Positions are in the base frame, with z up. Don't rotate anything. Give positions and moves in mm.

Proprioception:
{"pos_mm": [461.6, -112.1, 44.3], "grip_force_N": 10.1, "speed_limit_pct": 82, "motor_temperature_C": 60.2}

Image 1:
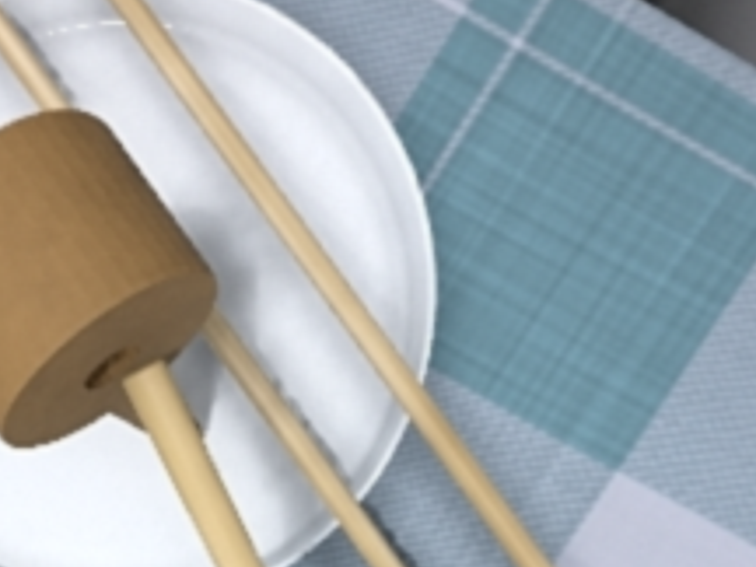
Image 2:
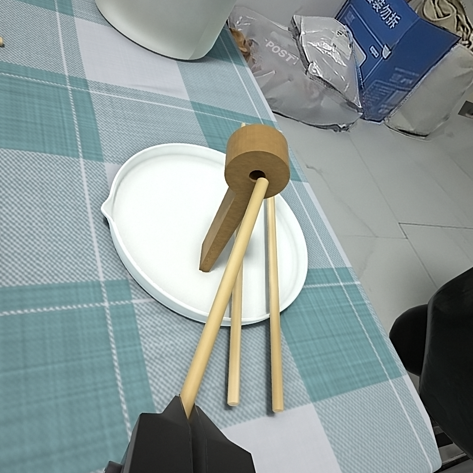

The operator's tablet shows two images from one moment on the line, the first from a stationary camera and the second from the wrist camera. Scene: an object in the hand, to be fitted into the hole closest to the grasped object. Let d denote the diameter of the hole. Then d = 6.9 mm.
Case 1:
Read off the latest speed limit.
82%
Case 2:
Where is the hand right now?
[461.6, -112.1, 44.3]
